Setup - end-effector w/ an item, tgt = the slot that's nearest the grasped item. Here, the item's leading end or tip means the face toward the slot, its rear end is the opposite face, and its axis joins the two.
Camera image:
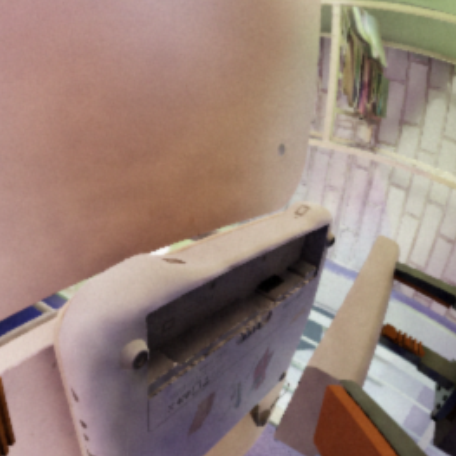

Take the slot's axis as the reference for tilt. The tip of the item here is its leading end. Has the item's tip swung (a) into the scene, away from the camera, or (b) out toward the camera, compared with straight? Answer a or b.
b

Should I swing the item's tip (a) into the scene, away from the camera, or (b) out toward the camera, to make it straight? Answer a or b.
a

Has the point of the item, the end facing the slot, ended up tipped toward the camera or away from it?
Toward the camera

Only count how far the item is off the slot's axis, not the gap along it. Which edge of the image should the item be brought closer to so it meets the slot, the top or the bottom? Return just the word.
bottom
